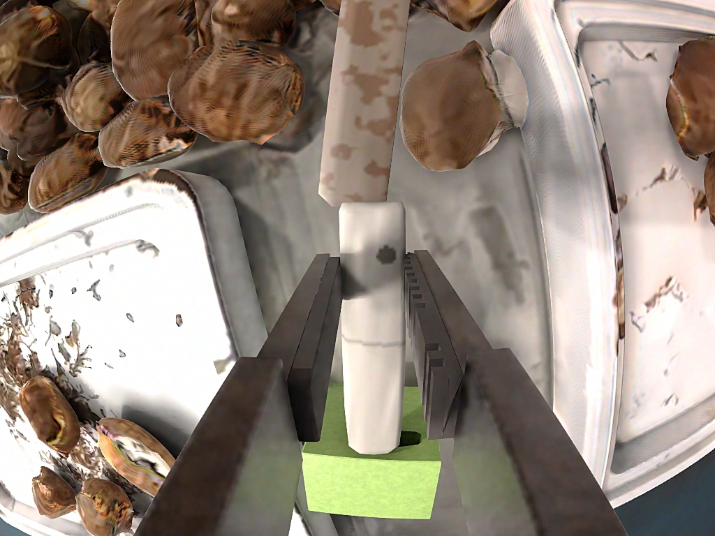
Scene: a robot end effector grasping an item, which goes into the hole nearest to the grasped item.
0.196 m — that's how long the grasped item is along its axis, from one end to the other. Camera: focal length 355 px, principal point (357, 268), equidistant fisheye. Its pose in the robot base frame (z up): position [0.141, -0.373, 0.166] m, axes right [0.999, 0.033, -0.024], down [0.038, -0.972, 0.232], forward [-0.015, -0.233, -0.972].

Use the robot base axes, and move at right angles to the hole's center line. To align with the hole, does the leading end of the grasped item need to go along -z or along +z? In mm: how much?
10.4 mm -z
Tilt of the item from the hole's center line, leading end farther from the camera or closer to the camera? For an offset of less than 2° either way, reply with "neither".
farther
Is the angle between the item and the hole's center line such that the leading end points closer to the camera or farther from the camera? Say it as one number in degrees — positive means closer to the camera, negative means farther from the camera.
-12
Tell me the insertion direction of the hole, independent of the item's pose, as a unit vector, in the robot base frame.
[0.04, -1.00, 0.00]
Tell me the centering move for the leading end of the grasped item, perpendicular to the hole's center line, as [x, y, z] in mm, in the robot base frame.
[10.4, 0.4, -10.4]
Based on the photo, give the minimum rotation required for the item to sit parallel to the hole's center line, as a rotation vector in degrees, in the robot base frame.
[-11, 0, -1]
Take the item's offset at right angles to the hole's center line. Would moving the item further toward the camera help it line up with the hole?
No
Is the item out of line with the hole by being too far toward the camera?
Yes
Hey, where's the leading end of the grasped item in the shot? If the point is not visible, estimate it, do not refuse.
(373, 450)
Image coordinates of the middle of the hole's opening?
(398, 438)
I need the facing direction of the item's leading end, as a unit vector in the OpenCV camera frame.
[0.02, 0.91, 0.42]
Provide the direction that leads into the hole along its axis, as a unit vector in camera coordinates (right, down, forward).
[0.00, 0.97, 0.23]
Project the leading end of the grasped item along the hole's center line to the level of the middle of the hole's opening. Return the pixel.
(373, 455)
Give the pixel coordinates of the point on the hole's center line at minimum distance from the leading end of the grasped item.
(398, 433)
